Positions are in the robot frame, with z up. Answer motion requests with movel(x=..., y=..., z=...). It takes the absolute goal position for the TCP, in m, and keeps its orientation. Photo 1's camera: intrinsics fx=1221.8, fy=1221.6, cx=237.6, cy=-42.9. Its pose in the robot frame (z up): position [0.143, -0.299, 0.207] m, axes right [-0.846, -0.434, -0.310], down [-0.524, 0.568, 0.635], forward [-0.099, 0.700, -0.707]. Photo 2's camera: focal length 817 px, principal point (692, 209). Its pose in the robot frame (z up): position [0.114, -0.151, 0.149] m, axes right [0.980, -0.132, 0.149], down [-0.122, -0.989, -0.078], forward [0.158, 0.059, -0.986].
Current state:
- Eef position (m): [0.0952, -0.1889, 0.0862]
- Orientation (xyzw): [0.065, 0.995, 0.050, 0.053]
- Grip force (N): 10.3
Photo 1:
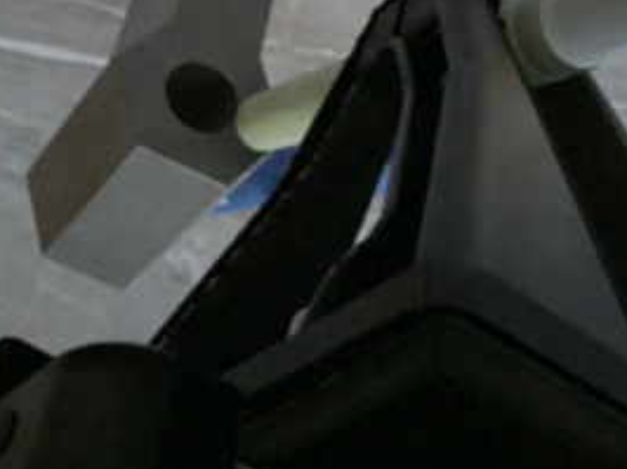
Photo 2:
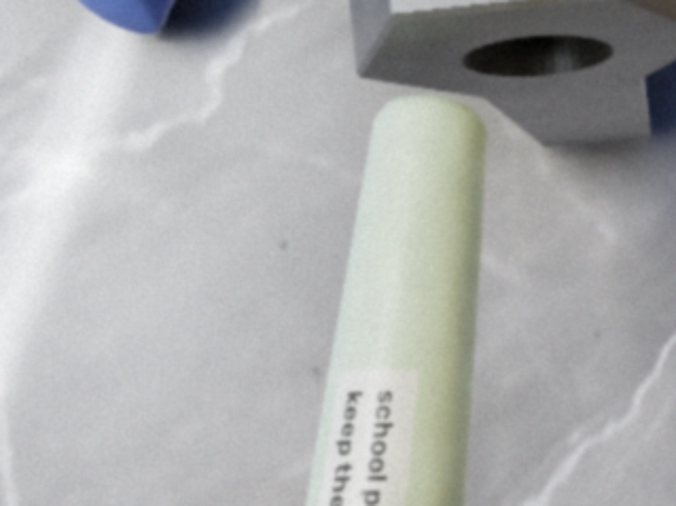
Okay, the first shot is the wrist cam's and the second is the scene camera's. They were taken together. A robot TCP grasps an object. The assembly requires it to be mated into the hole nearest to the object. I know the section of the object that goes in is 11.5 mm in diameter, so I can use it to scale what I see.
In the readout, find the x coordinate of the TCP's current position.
0.0952
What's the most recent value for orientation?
[0.065, 0.995, 0.050, 0.053]
